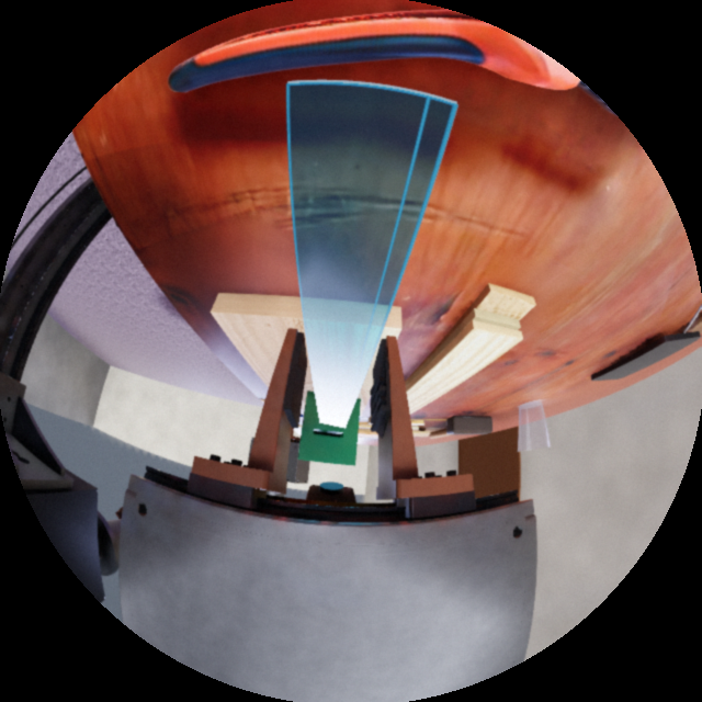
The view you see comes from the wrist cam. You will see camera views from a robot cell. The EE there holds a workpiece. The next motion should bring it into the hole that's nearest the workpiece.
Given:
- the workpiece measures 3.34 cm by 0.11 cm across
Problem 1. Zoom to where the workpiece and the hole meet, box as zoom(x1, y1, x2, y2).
zoom(290, 370, 400, 480)
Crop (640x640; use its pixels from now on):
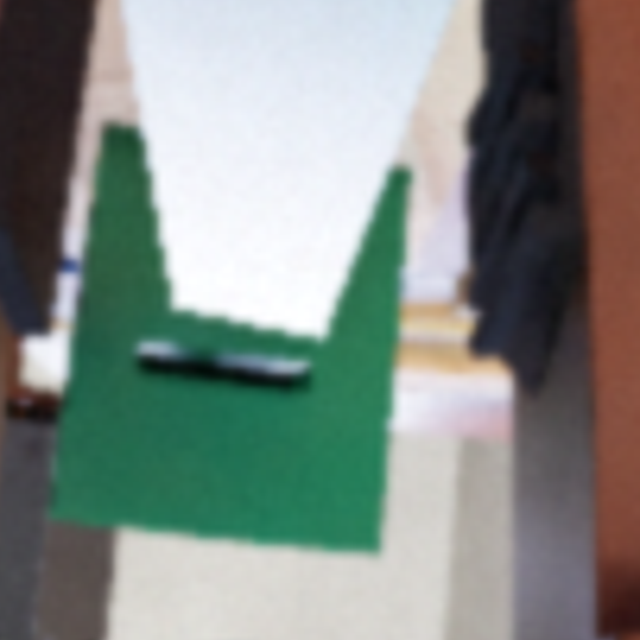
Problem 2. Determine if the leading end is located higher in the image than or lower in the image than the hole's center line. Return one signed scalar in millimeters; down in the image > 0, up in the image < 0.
-10.6
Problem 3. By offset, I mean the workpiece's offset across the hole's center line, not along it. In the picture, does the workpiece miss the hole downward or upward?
It misses upward in the picture.
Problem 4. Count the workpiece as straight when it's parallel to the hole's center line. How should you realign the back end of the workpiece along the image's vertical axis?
Tilt it down
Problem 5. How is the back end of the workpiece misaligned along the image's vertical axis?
Tilted up
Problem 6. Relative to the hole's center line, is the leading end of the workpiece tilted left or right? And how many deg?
right, 8°
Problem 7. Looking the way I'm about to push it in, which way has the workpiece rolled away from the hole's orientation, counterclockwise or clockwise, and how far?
Clockwise, 6°.
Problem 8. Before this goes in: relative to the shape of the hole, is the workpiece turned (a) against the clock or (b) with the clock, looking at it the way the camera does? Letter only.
b
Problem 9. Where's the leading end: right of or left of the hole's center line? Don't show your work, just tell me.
right
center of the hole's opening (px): [224, 367]
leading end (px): [249, 320]
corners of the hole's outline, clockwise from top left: [138, 341], [312, 364], [309, 393], [135, 370]
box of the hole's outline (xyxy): [135, 341, 312, 393]
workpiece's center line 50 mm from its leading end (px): [253, 274]
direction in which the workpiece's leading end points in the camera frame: [-0.09, 0.46, 0.88]
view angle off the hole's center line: 10°
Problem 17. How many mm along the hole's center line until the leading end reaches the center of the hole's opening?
Hard to tell from nearly end-on: probably 0 to 9 mm. A side view would help.
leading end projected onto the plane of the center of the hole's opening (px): [247, 322]
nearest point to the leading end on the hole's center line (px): [226, 366]
